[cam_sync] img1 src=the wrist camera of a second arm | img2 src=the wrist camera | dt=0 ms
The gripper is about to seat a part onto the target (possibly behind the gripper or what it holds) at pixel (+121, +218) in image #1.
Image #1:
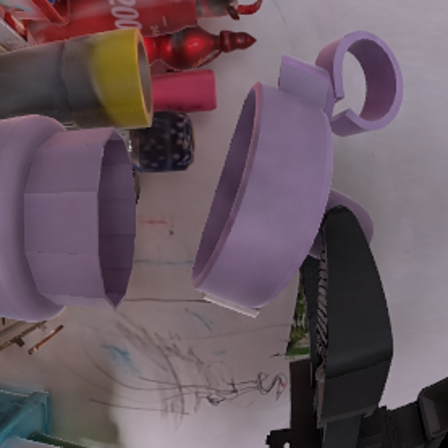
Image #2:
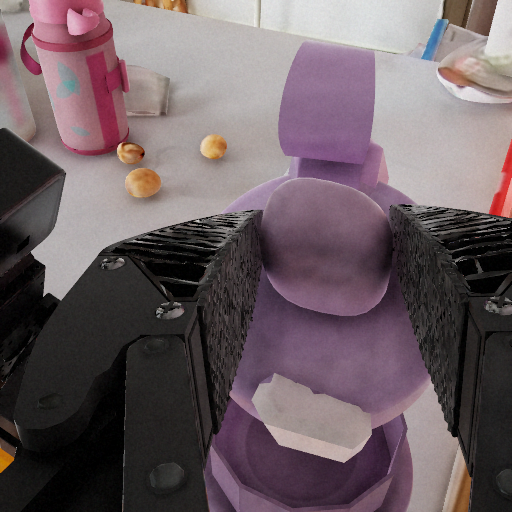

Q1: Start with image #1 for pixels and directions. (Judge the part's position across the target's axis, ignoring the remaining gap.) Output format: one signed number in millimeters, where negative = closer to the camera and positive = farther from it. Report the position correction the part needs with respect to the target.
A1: 2.4

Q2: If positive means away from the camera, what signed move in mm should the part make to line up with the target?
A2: +2.4 mm

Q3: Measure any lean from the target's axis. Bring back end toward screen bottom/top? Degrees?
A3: Toward screen top, 20°

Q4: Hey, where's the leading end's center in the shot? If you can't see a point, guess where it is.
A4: (225, 184)

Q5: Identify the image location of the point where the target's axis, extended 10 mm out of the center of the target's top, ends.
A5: (145, 218)

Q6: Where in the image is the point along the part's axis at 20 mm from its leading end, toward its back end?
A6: (272, 202)

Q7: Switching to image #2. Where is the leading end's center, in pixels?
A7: (321, 312)

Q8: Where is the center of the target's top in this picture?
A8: (305, 411)

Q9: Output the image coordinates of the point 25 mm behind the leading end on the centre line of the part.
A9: (318, 280)

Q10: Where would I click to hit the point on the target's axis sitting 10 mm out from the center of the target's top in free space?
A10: (307, 396)

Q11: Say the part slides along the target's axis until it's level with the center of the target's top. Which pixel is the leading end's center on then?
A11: (311, 383)

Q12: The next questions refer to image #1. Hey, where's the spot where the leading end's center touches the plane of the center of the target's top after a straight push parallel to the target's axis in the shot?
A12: (119, 187)
